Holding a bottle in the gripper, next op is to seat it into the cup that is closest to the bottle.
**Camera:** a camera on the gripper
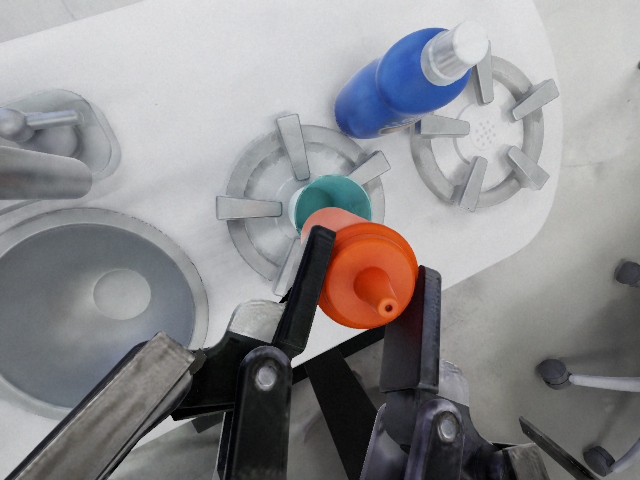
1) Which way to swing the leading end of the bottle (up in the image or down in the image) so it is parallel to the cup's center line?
down

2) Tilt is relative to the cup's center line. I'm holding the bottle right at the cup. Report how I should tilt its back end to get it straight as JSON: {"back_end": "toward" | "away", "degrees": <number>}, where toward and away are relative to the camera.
{"back_end": "away", "degrees": 7.1}

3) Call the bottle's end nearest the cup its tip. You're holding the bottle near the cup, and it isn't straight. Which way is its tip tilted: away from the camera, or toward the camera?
away

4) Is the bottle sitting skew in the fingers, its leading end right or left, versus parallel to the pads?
right

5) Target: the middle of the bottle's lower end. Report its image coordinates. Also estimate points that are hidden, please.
(331, 237)

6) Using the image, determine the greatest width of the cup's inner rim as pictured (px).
77 px

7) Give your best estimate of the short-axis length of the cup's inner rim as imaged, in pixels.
74 px

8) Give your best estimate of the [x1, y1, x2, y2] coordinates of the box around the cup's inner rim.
[296, 176, 370, 253]

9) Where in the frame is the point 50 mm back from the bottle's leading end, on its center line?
(346, 255)

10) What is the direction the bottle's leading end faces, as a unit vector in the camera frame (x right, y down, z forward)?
[-0.10, -0.16, 0.98]

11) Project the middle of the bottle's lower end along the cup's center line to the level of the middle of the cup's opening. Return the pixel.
(327, 235)
